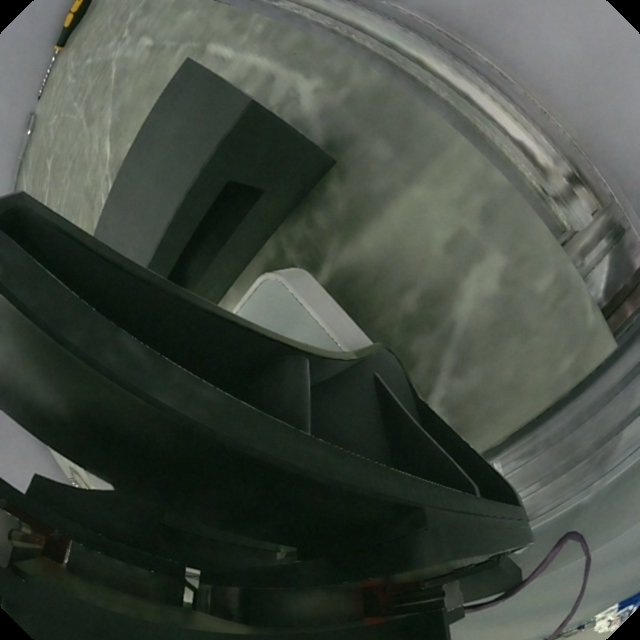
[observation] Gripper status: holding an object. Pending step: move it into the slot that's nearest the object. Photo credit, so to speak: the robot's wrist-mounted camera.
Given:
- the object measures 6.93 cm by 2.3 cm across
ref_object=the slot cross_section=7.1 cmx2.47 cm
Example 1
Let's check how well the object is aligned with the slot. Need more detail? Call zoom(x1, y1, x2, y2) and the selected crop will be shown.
zoom(80, 120, 350, 390)
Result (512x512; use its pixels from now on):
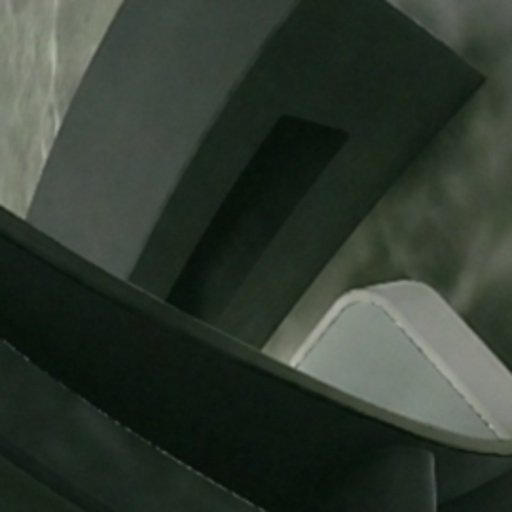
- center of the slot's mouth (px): (227, 257)
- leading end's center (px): (301, 369)
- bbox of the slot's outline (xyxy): [126, 114, 354, 375]
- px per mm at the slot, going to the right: 4.7
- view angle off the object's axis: 75.5 degrees
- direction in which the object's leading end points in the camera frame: [-0.67, -0.74, 0.06]
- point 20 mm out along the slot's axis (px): (282, 323)
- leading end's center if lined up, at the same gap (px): (297, 342)
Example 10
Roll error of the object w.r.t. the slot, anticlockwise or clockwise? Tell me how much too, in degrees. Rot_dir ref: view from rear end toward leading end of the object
anticlockwise, 0.4 degrees
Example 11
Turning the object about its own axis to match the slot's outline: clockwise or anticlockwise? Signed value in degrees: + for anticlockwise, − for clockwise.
-0.4
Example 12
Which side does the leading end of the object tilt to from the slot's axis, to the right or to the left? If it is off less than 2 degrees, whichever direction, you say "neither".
neither
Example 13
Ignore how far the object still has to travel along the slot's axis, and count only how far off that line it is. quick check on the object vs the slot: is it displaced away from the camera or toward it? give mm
away from the camera, 20.0 mm
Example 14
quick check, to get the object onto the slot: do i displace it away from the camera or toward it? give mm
toward the camera, 20.0 mm
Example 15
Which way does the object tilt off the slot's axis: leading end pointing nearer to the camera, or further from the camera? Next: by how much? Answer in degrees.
further, 0.8 degrees
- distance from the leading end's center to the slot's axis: 20.3 mm
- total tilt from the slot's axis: 0.8 degrees
